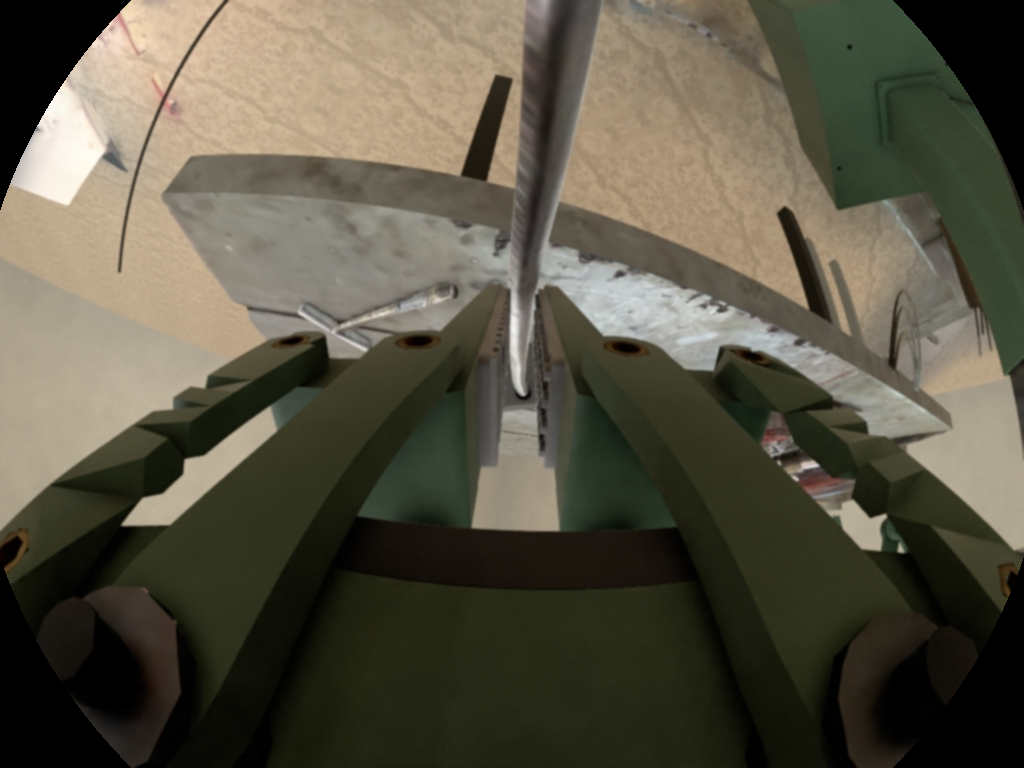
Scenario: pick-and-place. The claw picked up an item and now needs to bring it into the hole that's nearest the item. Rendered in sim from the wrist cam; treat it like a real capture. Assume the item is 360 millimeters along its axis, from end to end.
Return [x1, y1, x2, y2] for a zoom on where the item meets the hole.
[480, 350, 580, 450]
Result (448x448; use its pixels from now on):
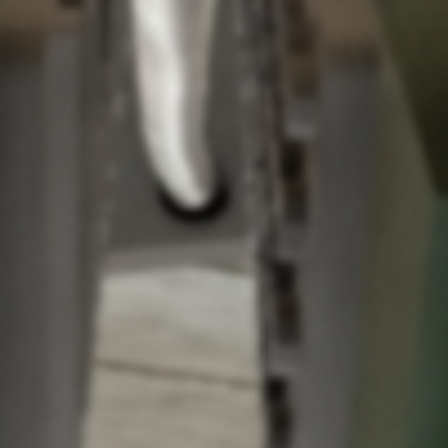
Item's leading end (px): (191, 183)
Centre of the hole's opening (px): (194, 189)
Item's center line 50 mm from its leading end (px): (193, 142)
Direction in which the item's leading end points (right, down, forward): [0.02, 0.16, 0.99]
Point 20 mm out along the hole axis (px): (194, 157)
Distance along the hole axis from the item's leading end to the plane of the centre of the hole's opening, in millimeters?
Can't tell exactly at this size: about 0 to 26 mm. A closer look would help.
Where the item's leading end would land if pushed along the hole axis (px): (191, 185)
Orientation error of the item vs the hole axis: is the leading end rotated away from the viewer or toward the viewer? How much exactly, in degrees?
Away, 10°
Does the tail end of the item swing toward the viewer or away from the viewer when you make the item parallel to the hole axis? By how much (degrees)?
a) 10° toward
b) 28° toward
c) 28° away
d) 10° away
d
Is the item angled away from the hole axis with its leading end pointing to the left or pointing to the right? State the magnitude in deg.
0°
